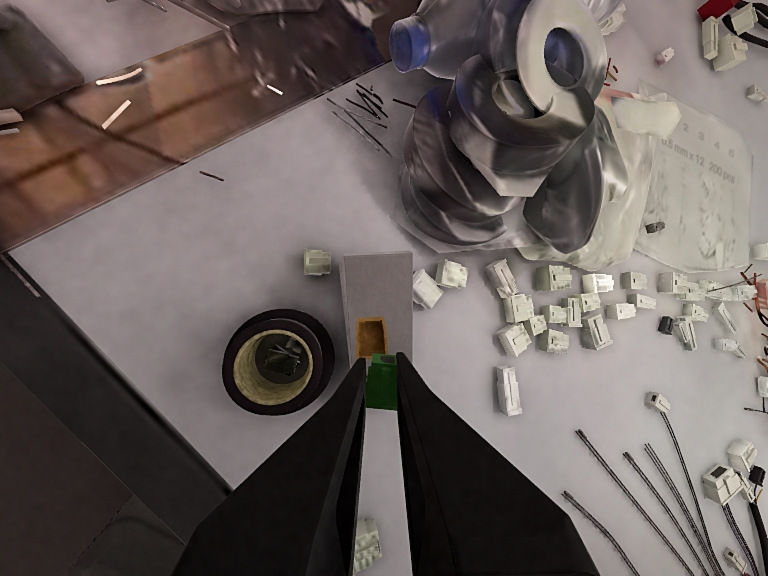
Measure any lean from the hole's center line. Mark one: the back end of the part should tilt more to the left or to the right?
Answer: right
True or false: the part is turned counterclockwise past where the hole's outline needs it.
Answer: False
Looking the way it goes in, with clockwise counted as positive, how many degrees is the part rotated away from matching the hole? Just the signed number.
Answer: +9
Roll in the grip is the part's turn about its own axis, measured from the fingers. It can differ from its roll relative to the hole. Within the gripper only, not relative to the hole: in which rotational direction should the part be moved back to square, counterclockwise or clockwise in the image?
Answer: Counterclockwise
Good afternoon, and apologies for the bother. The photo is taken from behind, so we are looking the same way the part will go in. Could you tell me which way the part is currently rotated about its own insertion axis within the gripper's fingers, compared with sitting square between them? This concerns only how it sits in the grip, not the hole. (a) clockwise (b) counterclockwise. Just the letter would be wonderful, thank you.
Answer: a
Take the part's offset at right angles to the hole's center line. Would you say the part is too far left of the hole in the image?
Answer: No
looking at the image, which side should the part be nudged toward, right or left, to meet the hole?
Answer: left
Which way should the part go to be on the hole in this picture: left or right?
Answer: left
